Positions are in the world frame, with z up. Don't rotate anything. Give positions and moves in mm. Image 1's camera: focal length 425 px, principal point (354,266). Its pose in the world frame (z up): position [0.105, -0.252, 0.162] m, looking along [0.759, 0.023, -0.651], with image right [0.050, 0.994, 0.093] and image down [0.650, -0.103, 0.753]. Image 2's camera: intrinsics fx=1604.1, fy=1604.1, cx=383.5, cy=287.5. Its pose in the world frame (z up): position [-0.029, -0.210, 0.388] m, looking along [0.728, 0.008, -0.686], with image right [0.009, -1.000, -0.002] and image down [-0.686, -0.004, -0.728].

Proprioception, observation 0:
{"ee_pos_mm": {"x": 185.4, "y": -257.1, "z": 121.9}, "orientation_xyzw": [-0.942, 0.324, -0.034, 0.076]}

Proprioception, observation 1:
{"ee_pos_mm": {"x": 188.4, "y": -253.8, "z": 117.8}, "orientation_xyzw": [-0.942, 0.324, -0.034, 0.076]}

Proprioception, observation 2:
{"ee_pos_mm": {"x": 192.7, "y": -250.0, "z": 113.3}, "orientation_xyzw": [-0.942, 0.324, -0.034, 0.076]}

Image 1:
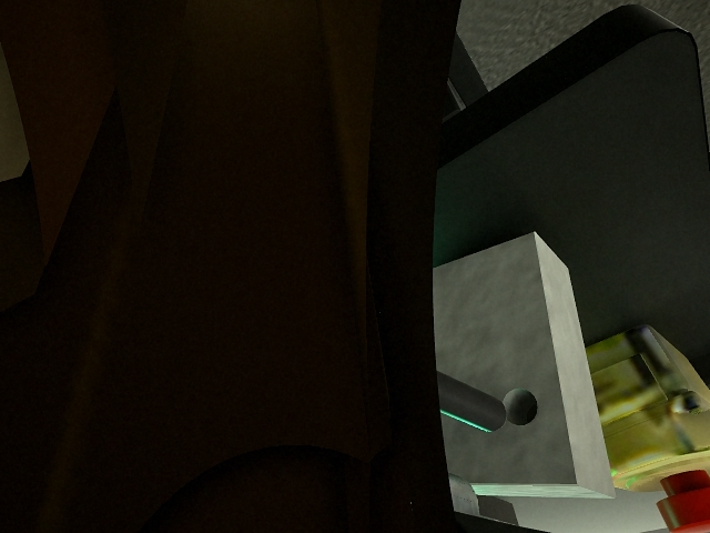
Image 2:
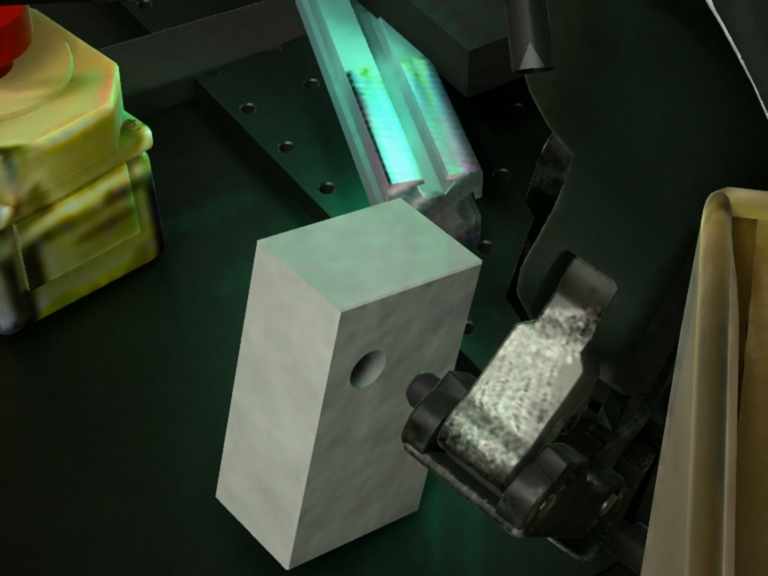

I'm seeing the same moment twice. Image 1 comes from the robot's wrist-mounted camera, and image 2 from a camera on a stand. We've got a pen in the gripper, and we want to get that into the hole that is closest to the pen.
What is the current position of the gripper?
{"x": 192.7, "y": -250.0, "z": 113.3}

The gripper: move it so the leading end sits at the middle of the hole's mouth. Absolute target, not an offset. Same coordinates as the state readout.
{"x": 203.1, "y": -239.0, "z": 107.4}

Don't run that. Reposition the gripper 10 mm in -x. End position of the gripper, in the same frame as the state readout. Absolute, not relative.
{"x": 182.7, "y": -250.0, "z": 113.3}
